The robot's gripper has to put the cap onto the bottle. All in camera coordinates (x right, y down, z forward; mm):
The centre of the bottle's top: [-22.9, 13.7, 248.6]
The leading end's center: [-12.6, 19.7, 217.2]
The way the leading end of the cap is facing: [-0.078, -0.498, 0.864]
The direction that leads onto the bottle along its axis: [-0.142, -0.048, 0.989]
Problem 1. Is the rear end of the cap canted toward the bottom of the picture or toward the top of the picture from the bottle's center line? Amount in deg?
Down, 27°
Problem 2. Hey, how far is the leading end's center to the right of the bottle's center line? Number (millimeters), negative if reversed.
5.7
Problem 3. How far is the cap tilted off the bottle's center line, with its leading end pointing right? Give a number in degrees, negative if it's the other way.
3
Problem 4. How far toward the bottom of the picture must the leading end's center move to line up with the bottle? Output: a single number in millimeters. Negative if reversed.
-4.5
